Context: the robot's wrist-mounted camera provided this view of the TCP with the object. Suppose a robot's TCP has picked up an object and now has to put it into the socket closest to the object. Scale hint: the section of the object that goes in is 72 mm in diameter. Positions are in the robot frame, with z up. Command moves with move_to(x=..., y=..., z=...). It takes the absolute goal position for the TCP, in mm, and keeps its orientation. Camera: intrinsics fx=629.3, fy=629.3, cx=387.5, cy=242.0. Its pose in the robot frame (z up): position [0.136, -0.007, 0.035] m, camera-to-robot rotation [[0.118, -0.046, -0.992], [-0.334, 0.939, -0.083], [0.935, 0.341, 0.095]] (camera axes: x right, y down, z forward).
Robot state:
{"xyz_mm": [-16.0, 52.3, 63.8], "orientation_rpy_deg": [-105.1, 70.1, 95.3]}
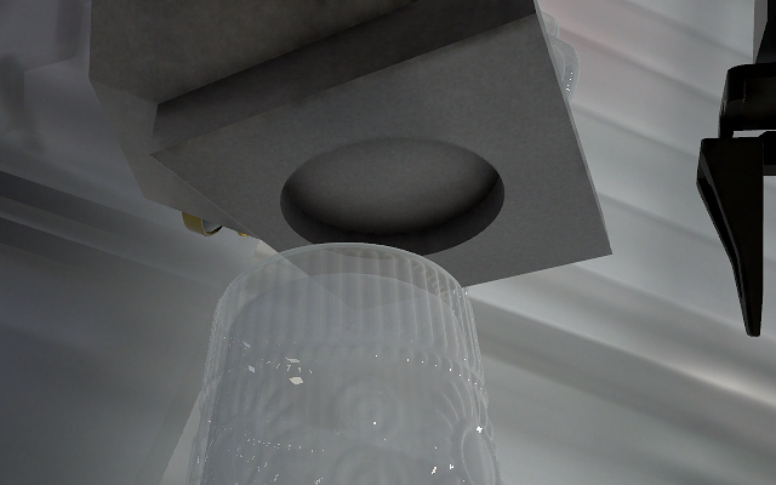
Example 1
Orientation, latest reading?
[-105.1, 70.1, 95.3]
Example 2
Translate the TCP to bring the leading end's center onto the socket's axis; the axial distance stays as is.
move_to(x=-21.1, y=49.6, z=79.9)
